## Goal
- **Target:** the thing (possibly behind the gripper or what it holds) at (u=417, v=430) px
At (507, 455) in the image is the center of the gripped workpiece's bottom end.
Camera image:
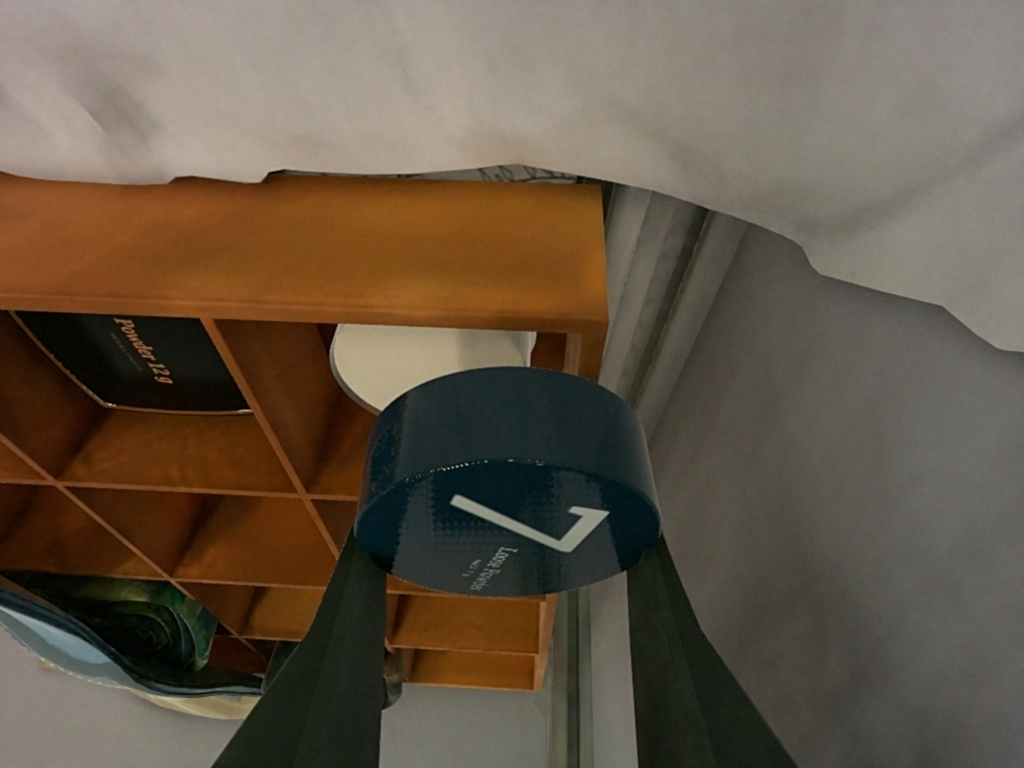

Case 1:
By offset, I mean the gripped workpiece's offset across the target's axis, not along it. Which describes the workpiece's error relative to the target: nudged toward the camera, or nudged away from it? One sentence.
It's nudged toward the camera.

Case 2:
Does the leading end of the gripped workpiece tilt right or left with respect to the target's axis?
left

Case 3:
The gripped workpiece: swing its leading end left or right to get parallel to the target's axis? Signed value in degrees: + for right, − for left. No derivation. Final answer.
4

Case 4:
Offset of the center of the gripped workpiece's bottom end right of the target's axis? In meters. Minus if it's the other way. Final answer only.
0.0220

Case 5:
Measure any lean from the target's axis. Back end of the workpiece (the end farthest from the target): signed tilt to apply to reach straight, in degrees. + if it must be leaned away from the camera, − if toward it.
2°

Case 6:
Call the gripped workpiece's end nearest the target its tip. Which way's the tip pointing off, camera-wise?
Away from the camera.

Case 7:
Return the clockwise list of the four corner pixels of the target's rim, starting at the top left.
(208, 315), (585, 332), (560, 508), (306, 494)

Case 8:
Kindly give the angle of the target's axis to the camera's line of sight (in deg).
57°

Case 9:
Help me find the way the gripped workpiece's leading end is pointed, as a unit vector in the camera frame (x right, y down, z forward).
[-0.02, -0.77, 0.64]

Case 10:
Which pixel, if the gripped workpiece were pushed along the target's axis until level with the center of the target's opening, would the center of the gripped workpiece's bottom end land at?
(512, 379)

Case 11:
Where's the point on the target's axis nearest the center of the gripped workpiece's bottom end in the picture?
(403, 500)

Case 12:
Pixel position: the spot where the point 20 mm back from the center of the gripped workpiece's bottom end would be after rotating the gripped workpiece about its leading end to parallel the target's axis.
(500, 543)

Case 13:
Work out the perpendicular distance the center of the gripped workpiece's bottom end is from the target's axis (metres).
0.0346 m
